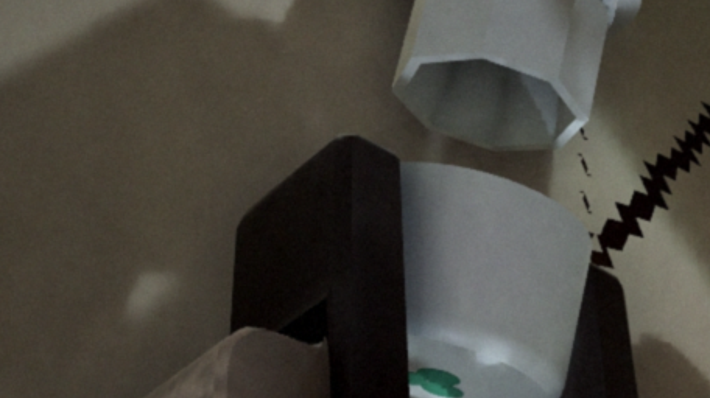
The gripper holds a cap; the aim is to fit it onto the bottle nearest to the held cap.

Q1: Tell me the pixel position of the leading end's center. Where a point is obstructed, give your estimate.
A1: (464, 225)

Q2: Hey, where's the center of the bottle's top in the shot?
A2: (487, 105)

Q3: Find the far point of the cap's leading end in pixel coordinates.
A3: (453, 271)

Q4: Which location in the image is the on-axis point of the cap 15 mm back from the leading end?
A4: (435, 344)

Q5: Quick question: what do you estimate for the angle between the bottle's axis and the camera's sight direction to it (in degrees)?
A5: 62°

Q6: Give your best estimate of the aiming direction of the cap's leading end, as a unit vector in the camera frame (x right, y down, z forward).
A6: [0.21, -0.90, 0.38]

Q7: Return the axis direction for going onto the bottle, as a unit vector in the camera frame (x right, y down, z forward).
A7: [0.21, -0.90, 0.38]

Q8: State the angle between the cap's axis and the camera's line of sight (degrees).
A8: 67°

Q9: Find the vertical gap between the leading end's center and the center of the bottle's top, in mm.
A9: 17.4 mm

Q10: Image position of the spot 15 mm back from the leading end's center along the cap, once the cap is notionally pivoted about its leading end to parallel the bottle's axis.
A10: (436, 345)

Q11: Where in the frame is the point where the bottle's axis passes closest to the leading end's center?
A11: (457, 232)

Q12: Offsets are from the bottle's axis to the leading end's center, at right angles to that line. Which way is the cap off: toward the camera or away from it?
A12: Toward the camera, 2.5 mm.

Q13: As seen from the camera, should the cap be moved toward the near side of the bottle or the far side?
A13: far

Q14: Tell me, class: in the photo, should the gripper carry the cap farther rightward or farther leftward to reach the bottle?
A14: It should carry it farther leftward.

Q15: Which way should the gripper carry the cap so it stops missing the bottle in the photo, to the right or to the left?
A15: It should carry it to the left.

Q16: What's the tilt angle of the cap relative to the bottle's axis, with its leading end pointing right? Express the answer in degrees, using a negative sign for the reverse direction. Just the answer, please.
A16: 0

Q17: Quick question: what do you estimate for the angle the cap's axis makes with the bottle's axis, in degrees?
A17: 1°
